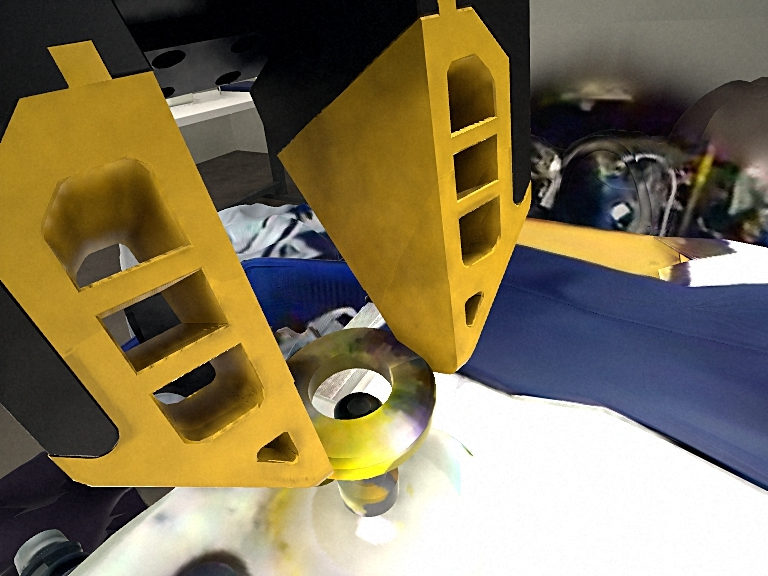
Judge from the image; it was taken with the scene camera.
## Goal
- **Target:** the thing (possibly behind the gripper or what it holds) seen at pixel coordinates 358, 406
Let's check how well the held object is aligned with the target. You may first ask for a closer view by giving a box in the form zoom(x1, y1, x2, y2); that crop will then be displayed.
zoom(150, 220, 430, 500)
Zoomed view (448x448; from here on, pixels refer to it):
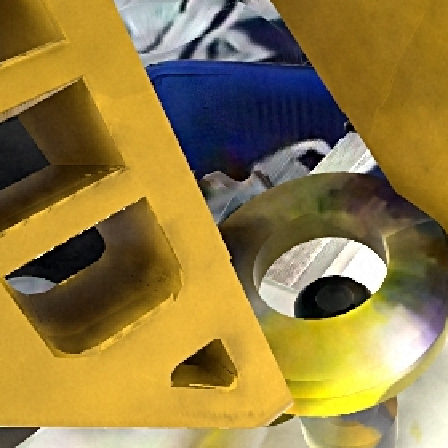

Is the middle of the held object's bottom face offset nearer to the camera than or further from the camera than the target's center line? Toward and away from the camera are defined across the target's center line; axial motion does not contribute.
Nearer

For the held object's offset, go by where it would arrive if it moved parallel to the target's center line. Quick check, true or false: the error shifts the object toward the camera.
True

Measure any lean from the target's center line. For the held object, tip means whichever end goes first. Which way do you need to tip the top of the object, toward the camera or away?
away

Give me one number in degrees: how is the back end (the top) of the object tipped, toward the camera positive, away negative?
+5°

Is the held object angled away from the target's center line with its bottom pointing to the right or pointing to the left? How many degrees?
3° right

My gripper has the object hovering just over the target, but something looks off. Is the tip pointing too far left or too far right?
Too far right.
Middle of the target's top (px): (333, 298)
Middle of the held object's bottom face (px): (328, 287)
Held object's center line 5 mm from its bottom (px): (324, 262)
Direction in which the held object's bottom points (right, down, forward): [0.08, 0.80, 0.59]
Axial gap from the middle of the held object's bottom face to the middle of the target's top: 5.4 mm
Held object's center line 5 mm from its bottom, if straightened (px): (325, 260)
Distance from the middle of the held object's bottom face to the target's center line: 3.3 mm
